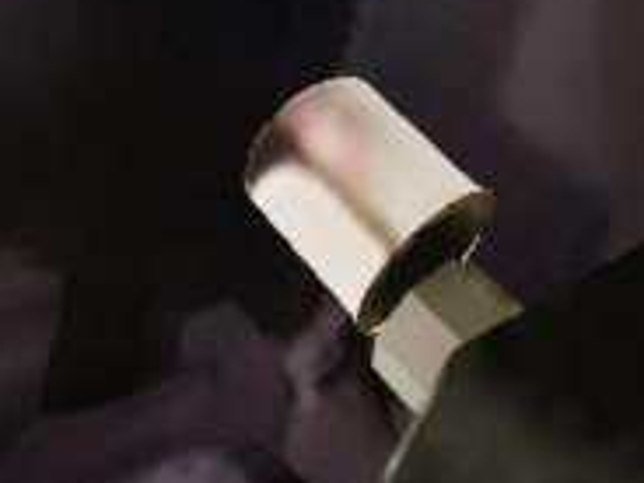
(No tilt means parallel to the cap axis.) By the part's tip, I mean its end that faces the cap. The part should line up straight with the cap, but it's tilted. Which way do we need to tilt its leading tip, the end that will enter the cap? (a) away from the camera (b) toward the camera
b

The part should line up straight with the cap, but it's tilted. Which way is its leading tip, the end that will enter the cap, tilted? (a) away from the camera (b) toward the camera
a

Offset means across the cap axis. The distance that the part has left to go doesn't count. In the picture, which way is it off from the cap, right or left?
left

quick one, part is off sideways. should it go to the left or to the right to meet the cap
to the right

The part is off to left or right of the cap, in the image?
Left
